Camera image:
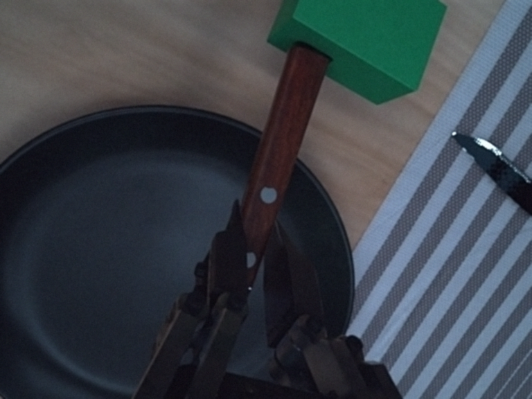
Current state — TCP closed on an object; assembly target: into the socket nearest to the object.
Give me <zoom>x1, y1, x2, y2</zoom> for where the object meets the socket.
<zoom>150, 0, 370, 220</zoom>
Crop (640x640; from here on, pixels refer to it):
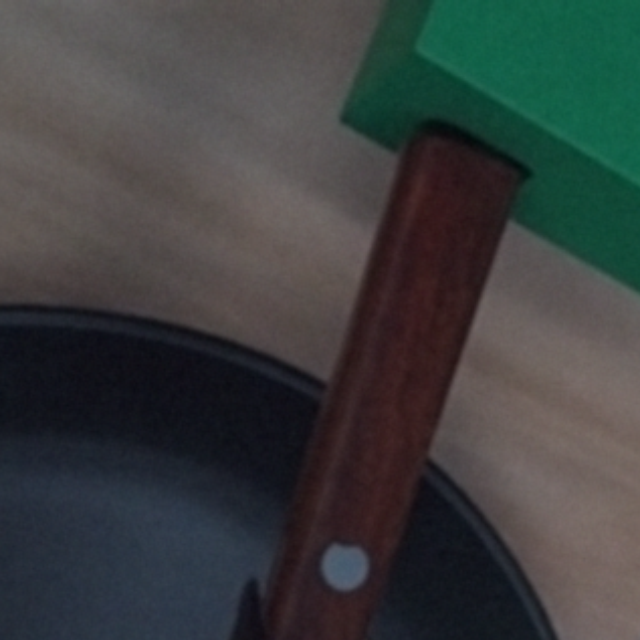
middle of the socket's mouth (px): (469,155)
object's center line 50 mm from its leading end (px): (354,487)
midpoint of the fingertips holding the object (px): (297,601)
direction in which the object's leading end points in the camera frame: [0.30, -0.95, 0.09]
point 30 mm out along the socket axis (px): (394,341)
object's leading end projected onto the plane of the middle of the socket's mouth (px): (465,147)
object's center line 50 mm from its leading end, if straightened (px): (333,473)
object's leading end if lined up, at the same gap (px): (466,163)
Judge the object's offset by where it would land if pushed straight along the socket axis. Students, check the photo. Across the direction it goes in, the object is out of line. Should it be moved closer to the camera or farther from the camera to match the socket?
Farther
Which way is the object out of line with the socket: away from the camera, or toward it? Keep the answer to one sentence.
It is out of line toward the camera.
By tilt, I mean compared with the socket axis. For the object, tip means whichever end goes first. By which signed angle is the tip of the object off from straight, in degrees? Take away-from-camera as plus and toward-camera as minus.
-4°
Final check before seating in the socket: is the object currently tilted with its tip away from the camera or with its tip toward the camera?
It is tilted with its tip 4° toward the camera.
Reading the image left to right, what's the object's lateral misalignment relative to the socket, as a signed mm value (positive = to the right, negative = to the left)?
-1 mm
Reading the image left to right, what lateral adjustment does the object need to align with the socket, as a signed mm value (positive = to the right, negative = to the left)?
+1 mm
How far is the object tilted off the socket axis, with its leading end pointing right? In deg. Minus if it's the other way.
-4
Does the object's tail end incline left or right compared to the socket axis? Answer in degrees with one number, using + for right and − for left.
+4
